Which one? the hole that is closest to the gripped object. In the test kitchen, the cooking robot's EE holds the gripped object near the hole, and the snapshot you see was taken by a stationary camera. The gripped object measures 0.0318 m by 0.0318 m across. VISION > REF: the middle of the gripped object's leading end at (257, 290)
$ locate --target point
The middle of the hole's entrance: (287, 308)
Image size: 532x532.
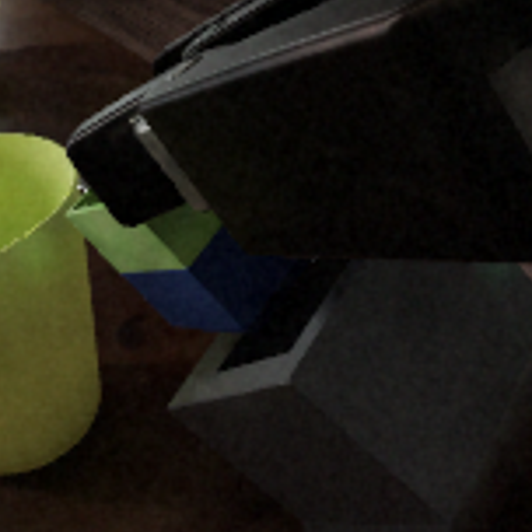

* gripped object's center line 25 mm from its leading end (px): (189, 215)
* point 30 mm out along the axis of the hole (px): (190, 215)
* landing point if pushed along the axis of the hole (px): (271, 303)

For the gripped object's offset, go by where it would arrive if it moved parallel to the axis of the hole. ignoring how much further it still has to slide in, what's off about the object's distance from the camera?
it's too far

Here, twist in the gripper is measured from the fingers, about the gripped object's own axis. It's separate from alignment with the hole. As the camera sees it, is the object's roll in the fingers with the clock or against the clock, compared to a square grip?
with the clock

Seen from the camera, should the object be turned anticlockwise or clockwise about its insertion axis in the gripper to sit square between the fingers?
Anticlockwise

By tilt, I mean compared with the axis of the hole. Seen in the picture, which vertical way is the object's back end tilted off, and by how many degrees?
Up, 4°

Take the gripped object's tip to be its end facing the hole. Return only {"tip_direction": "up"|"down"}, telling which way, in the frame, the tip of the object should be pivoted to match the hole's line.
{"tip_direction": "up"}

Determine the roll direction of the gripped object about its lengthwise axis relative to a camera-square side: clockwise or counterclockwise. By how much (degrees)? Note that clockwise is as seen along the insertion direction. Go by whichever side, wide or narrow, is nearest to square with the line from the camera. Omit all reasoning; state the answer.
counterclockwise, 25°

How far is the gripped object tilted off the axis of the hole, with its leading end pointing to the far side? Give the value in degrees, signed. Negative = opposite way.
+11

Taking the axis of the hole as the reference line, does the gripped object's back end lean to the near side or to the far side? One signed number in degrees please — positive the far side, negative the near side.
-11

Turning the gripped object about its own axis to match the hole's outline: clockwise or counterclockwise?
counterclockwise
